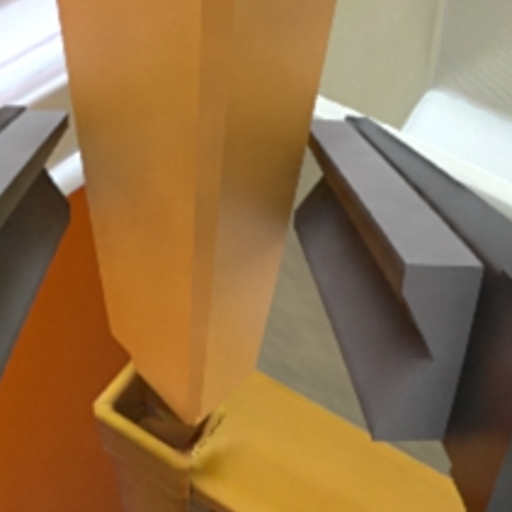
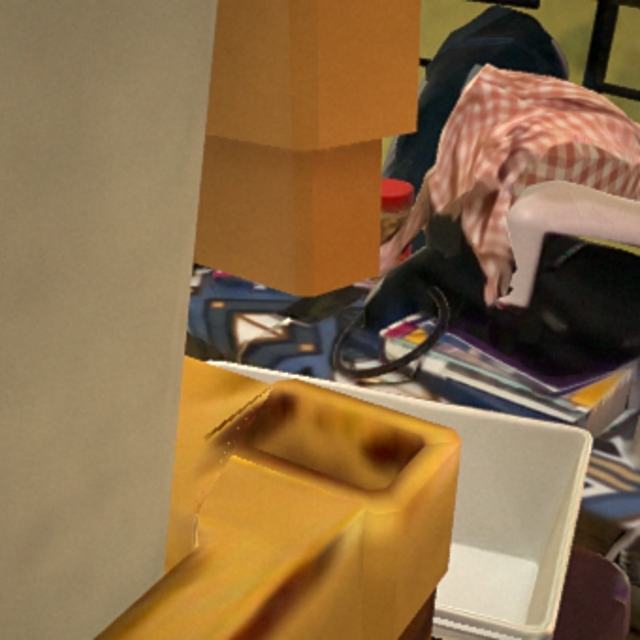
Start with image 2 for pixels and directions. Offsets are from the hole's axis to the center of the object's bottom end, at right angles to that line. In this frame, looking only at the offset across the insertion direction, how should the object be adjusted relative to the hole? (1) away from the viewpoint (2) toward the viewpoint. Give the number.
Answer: 2
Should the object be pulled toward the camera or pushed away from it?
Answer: pulled
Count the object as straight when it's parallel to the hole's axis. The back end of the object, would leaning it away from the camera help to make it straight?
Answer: No
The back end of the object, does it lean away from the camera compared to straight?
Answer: Yes
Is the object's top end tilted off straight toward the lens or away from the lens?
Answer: Away from the lens, 7 degrees.
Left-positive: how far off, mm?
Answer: 7.1 mm
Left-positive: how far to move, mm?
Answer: -7.1 mm
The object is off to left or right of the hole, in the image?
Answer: Left
